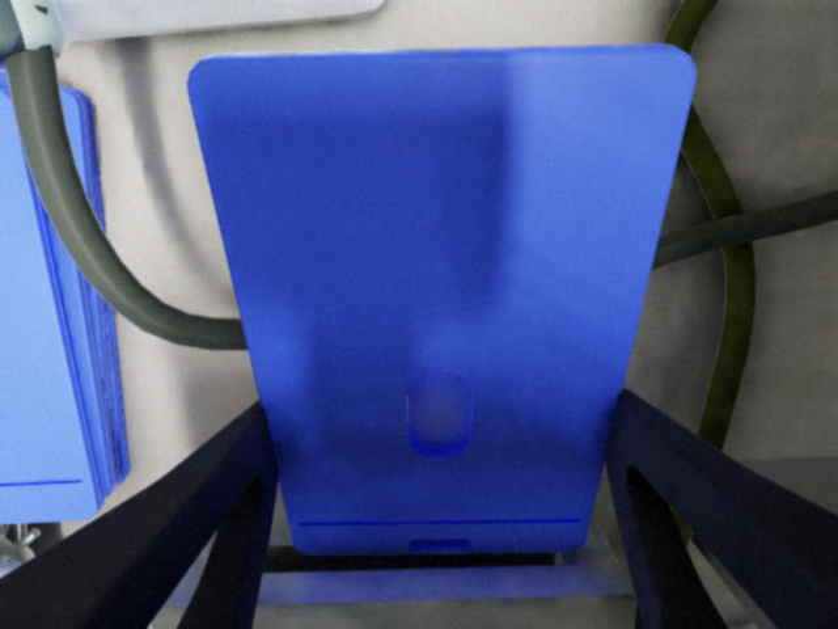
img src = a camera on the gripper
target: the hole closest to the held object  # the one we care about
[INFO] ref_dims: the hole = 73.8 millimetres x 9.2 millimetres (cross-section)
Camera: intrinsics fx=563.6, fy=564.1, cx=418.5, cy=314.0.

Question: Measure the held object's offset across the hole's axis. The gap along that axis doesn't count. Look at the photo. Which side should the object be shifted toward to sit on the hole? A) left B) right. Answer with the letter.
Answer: A
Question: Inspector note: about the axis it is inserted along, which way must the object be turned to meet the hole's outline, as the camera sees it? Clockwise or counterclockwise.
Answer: counterclockwise
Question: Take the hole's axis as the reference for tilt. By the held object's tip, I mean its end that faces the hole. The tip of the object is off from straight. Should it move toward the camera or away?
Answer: toward
